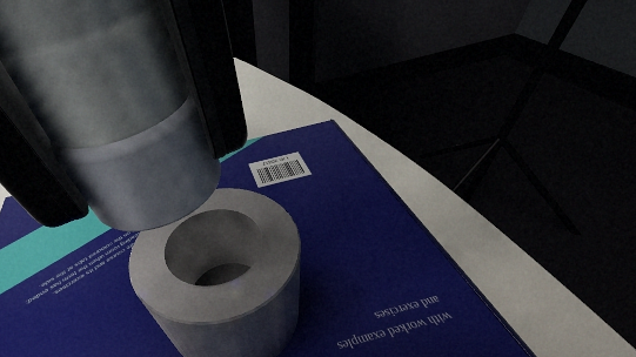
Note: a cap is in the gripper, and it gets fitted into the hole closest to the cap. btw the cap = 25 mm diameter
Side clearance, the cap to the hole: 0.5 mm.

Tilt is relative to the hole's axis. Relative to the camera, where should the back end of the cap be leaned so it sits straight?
Toward the camera
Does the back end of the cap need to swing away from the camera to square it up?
No
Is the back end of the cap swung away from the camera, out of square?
Yes
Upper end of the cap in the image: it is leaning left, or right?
left
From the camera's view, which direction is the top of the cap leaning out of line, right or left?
Left
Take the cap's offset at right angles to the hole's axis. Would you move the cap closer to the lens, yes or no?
No
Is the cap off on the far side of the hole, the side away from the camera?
No
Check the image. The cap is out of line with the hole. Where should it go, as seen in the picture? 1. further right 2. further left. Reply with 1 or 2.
1
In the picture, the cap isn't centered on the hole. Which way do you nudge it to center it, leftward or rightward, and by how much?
Rightward, 6.9 mm
